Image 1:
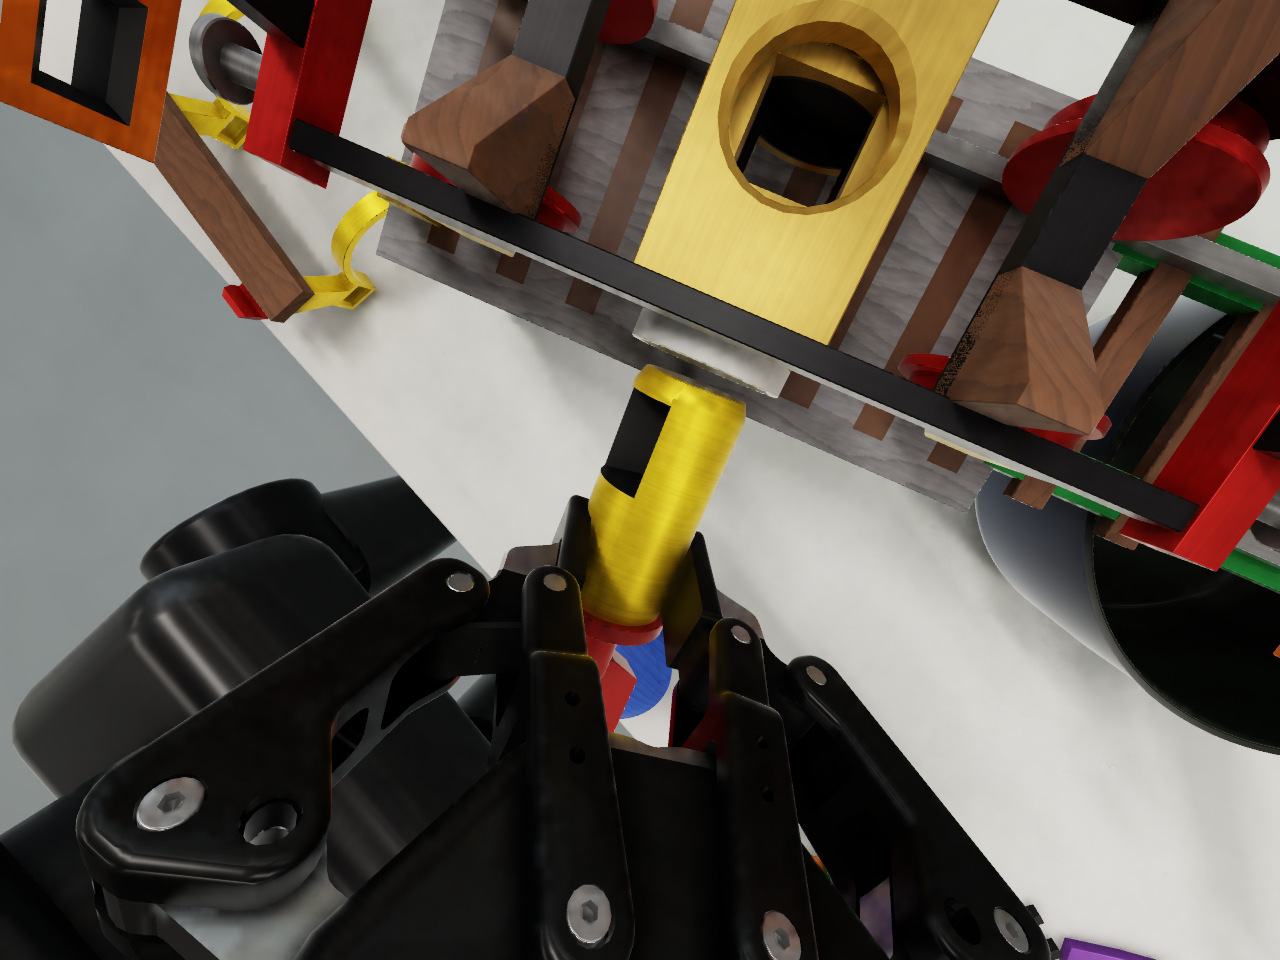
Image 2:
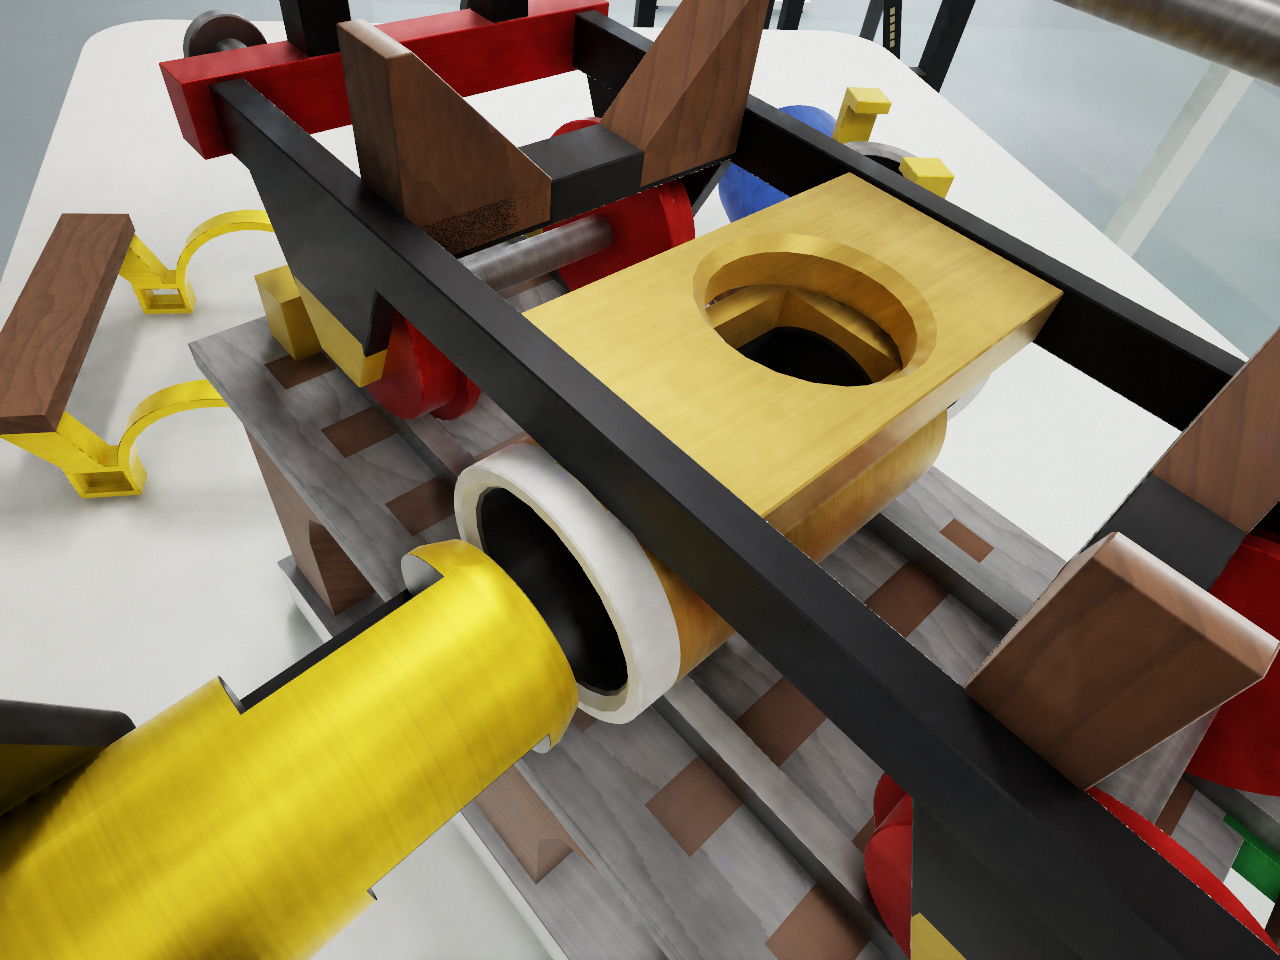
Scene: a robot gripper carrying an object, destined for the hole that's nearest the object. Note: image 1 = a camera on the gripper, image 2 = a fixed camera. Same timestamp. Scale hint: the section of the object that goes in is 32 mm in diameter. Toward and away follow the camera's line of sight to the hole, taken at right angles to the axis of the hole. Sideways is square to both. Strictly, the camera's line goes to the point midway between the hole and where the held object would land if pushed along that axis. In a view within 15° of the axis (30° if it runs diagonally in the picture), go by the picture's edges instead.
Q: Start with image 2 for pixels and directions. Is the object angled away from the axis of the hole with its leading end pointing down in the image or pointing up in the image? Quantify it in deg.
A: Up, 2°
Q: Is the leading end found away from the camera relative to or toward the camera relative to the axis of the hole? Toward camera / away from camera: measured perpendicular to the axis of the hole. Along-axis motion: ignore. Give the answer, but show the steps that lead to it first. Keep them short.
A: Image 2: leading end at (511, 625), hole at (540, 597)
Image 1: leading end at (696, 383), hole at (704, 365)
Let g be the gap along the axis, d the offset away from image 2's camera, and s the offset downward in image 2
s ≈ 1.0 mm
In image 2 it looks 5.4 mm out along the axis: 0.94 g + 0.33 d = 5.4
In image 1 it looks 0.0 mm across the axis (right is positive): -0.41 d + 0.91 s = 0.0
Solving: g = 5.0 mm, d = 2.2 mm
Answer: Away
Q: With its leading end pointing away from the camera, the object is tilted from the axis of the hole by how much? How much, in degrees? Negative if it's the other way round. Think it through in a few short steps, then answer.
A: If it were straight, the object would be seen about 74° from end-on
It's seen about 75° from end-on
Its back end leans 75 - 74 = 1° away from the camera, so its leading end points toward the camera
Answer: -1
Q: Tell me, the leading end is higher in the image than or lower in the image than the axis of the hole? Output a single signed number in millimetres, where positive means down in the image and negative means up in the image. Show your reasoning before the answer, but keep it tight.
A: Leading end at (511, 625), hole at (540, 597)
Gap along the axis ≈ 5.0 mm
Pushed straight in, it lands at (539, 606)
Its miss has a component of 7.0 px down in the image
Scale that way ≈ 7.21 px/mm
Offset = 7.0 / 7.21 = 1.0 mm
Answer: 1.0
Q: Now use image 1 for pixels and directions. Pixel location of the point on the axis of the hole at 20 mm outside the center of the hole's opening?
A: (673, 435)
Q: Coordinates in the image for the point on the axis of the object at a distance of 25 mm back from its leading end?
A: (662, 467)
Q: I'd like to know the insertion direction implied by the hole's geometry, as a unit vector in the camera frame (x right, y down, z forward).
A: [0.39, -0.89, -0.24]
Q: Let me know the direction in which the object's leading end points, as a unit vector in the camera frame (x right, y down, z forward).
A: [0.36, -0.89, -0.27]
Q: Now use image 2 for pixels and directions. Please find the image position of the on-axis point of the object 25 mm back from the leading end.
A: (347, 749)
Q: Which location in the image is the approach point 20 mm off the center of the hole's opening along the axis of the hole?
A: (413, 684)
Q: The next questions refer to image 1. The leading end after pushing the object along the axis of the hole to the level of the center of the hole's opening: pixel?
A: (704, 365)
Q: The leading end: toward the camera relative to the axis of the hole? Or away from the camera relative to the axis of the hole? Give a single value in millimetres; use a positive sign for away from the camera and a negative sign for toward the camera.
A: 2.5
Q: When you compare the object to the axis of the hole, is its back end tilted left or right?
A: Right
